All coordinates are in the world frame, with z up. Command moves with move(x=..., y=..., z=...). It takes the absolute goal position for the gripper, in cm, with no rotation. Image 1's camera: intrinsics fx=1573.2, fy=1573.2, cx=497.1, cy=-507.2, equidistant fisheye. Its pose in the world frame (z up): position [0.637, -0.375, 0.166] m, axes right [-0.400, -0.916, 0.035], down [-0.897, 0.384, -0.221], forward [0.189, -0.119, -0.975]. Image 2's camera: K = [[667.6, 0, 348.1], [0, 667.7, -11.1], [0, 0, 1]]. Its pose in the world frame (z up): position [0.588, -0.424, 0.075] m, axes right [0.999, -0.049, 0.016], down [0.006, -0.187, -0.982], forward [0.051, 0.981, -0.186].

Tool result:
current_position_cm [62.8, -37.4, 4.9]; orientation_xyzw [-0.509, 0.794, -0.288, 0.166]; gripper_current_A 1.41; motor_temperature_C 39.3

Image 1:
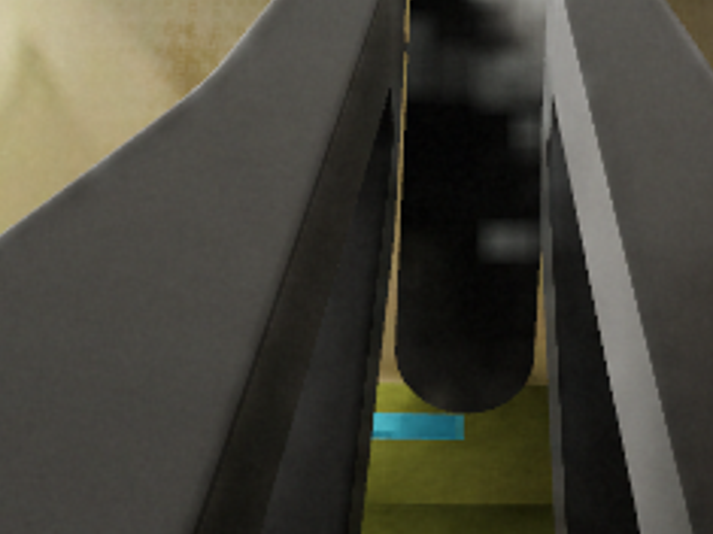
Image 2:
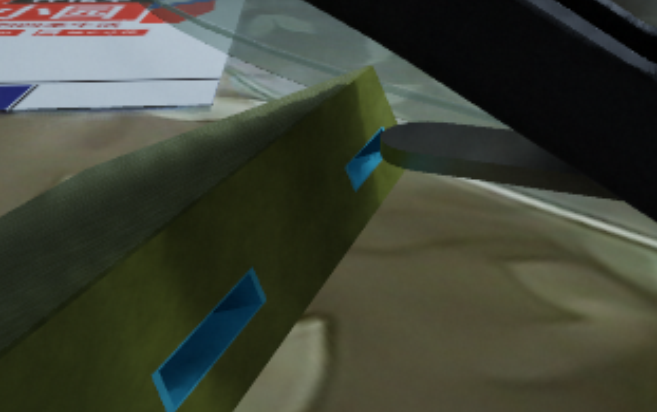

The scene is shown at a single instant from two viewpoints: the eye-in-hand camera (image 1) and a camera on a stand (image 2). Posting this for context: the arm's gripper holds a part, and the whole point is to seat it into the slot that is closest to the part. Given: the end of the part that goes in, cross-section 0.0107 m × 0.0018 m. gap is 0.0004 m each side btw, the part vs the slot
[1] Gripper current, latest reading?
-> 1.41 A
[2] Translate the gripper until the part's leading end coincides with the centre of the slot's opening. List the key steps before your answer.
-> Now at [62.8, -37.4, 4.9]
Move by [-0.1, 0.7, -0.5]
x: 62.8 - 0.1 = 62.7
y: -37.4 + 0.7 = -36.7
z: 4.9 - 0.5 = 4.4
Final answer: move(x=62.7, y=-36.7, z=4.4)
